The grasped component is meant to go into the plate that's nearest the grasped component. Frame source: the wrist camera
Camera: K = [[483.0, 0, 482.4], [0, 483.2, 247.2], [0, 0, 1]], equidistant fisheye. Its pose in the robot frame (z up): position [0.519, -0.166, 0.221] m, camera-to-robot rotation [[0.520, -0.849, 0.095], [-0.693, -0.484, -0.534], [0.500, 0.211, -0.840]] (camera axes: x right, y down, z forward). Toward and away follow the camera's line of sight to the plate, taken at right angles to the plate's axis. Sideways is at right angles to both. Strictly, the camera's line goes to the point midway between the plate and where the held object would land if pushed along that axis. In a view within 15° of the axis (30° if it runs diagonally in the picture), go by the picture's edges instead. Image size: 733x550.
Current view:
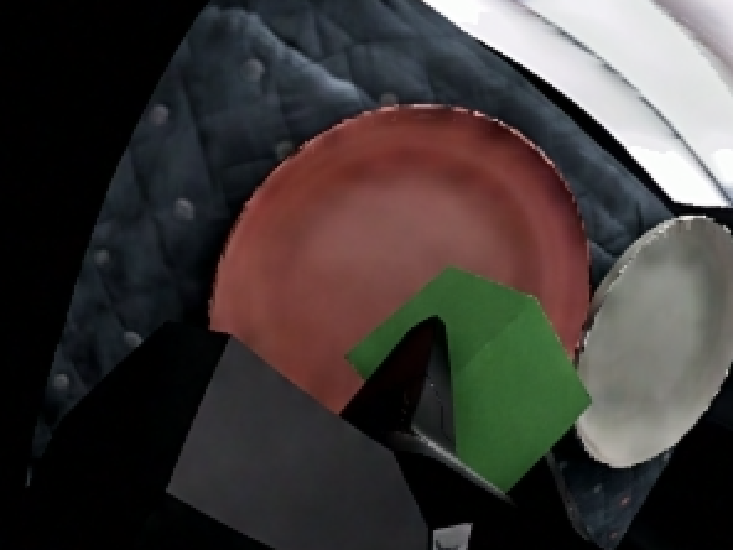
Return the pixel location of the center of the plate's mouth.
x=430, y=324
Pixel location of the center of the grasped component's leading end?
x=433, y=356
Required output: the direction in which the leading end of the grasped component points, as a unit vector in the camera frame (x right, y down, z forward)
[-0.54, -0.16, 0.83]
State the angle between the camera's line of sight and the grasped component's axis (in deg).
35
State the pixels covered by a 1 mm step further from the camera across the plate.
1.8
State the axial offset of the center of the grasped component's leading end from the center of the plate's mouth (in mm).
42
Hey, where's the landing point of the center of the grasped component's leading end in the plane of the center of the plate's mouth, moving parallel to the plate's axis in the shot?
x=394, y=318
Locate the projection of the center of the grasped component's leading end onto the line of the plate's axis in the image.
x=474, y=360
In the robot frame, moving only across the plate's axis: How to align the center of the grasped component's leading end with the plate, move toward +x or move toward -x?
+x
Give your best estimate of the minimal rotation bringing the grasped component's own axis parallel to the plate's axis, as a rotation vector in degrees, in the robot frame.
[0, -4, 0]
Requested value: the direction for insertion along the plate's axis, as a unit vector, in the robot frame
[0.00, 0.00, -1.00]
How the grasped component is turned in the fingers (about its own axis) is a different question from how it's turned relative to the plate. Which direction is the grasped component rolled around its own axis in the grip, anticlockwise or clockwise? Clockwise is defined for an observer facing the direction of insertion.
Clockwise
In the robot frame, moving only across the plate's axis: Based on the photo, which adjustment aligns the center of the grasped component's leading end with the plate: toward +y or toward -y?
-y
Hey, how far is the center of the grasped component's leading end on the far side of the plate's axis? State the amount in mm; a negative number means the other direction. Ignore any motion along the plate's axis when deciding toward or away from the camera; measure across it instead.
-16
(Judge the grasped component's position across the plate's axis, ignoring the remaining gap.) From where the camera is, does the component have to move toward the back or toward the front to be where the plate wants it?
back
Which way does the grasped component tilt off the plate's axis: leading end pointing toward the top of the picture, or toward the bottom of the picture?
Down
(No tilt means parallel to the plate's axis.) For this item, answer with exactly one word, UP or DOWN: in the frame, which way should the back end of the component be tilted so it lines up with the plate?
DOWN
